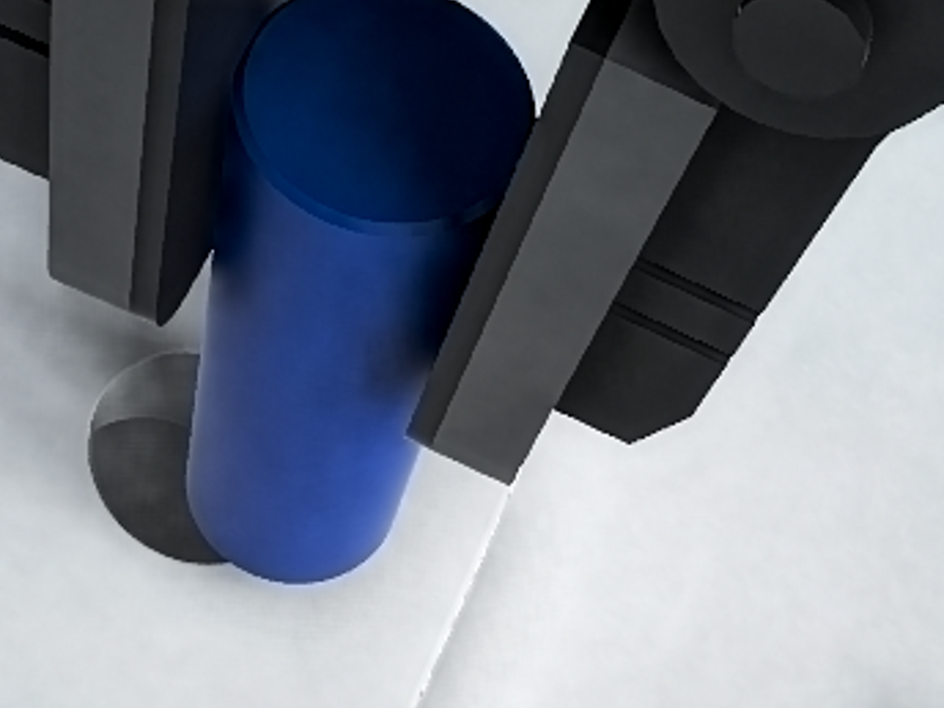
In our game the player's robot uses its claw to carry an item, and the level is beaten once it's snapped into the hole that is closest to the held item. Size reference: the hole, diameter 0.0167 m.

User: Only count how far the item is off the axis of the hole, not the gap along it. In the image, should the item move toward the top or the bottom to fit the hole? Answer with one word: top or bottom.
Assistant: top
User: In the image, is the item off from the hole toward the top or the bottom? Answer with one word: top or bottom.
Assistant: bottom
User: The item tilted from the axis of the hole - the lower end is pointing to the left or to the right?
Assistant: Right
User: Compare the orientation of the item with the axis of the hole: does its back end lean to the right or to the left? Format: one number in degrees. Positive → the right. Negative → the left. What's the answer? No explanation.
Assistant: -13
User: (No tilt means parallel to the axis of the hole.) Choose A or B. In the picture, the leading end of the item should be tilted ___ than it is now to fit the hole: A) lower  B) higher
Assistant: B
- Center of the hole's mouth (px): (199, 456)
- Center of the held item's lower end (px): (292, 487)
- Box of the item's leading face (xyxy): [186, 391, 397, 586]
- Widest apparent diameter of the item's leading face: 214 px
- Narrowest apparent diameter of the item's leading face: 192 px
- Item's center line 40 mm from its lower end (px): (364, 194)
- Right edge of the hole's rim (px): (305, 471)
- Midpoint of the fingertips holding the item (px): (366, 196)
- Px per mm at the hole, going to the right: 12.9
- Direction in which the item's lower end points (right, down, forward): [-0.15, 0.37, 0.92]
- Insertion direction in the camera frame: [-0.36, 0.29, 0.89]
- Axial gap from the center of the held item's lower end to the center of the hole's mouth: 3.0 mm
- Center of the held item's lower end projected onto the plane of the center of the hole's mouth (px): (280, 500)
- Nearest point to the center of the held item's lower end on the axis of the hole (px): (210, 442)
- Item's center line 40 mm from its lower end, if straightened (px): (516, 254)
